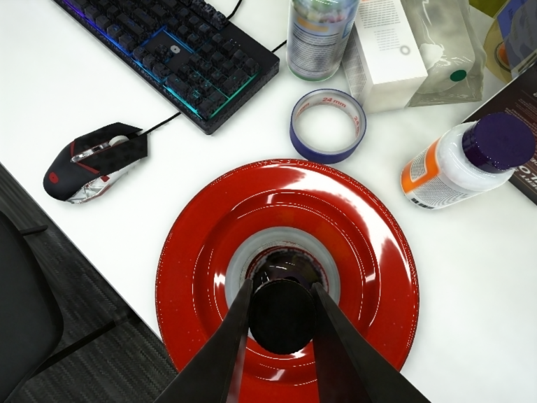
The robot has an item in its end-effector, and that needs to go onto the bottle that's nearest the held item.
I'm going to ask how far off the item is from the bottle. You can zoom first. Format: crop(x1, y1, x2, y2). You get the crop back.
crop(230, 250, 360, 380)
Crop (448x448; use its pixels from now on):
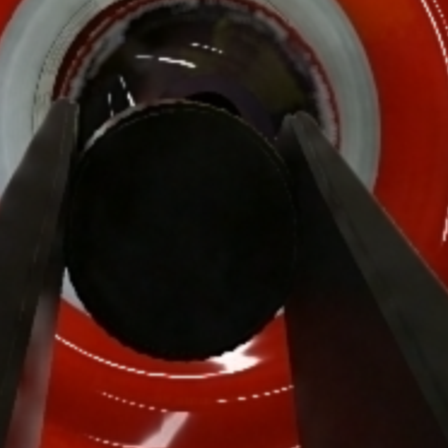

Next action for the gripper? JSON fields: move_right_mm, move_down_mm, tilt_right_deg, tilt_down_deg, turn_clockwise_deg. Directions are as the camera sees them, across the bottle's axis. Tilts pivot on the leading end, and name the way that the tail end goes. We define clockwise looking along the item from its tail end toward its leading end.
{"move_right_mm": 7.3, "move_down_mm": -5.4, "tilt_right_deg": -3, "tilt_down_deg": 2, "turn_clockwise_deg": 0}

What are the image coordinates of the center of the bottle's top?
(209, 143)

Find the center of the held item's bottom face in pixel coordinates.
(171, 206)

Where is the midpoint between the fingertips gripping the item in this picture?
(169, 121)

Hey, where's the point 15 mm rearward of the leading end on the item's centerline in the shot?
(180, 220)

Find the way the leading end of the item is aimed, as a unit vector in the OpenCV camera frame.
[-0.03, 0.29, 0.96]

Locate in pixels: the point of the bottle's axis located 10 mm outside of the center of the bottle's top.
(213, 147)

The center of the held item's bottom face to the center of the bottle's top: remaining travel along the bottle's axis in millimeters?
Can't tell exactly when looking along the axis: about 31 to 48 mm. A side view would settle it.

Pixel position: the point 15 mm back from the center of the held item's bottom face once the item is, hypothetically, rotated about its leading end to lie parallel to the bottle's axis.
(174, 225)

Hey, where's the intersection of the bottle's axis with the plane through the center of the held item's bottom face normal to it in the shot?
(227, 162)

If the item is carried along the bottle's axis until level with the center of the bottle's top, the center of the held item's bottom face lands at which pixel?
(165, 177)
